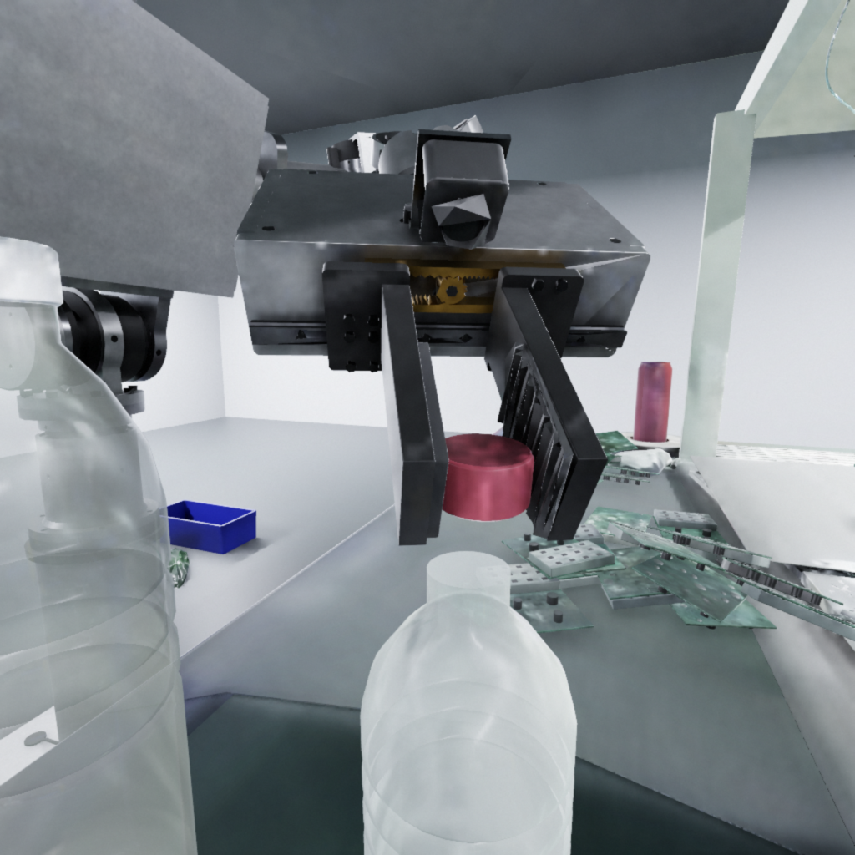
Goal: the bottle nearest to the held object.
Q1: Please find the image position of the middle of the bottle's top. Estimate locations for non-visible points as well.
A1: (468, 568)
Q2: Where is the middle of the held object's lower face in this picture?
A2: (480, 499)
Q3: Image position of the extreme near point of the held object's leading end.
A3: (479, 523)
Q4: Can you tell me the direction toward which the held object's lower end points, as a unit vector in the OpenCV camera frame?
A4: [-0.02, 0.95, 0.31]
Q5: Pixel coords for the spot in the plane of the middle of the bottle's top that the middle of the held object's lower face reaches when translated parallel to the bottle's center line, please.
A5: (478, 566)
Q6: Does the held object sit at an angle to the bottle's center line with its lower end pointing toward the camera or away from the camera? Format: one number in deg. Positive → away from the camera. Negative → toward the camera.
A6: 9
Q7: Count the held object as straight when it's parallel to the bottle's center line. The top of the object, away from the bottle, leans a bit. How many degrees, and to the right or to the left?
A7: 2° to the right
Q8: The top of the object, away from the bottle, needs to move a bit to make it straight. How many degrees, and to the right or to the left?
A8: 2° to the left
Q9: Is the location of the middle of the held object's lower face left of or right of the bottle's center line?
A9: Right
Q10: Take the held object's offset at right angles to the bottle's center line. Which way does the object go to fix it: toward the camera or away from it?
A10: Toward the camera, 1 mm.
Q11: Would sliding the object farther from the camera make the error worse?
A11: Yes
